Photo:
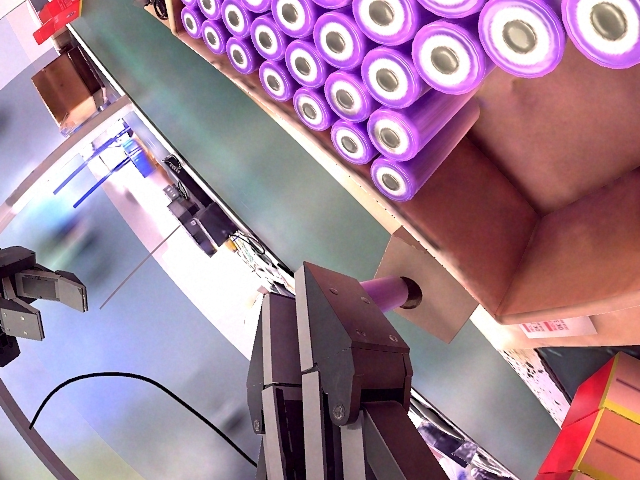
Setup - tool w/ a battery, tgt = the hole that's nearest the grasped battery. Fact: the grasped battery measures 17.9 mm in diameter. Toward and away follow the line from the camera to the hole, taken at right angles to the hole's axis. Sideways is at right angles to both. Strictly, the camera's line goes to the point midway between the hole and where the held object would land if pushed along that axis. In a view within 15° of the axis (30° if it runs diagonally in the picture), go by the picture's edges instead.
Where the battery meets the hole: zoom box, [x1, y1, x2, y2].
[350, 240, 470, 360]
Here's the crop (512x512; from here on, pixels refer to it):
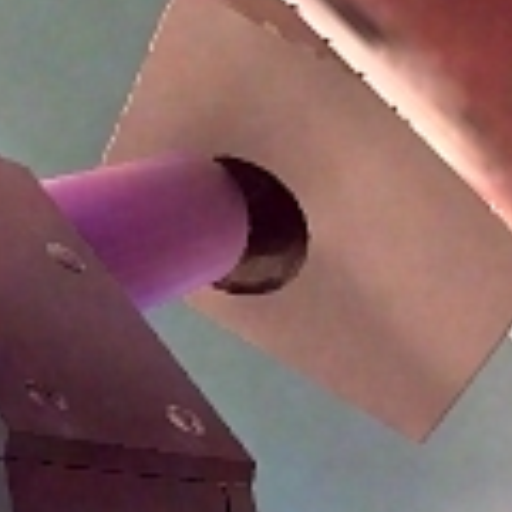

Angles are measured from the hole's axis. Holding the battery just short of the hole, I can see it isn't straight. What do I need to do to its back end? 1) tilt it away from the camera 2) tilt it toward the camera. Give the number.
1

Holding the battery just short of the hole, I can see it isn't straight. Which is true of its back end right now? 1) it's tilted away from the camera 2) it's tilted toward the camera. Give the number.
2

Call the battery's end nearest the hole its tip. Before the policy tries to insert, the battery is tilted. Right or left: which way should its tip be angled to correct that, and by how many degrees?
Left, 16 degrees

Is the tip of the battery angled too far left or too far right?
Too far right

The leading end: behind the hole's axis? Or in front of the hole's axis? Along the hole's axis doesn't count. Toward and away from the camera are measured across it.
in front
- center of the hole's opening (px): [232, 227]
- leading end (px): [190, 218]
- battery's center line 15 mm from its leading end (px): [132, 237]
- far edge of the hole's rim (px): [194, 276]
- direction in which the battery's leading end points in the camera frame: [0.67, -0.01, 0.74]
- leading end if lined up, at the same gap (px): [218, 248]
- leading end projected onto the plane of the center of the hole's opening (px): [206, 198]
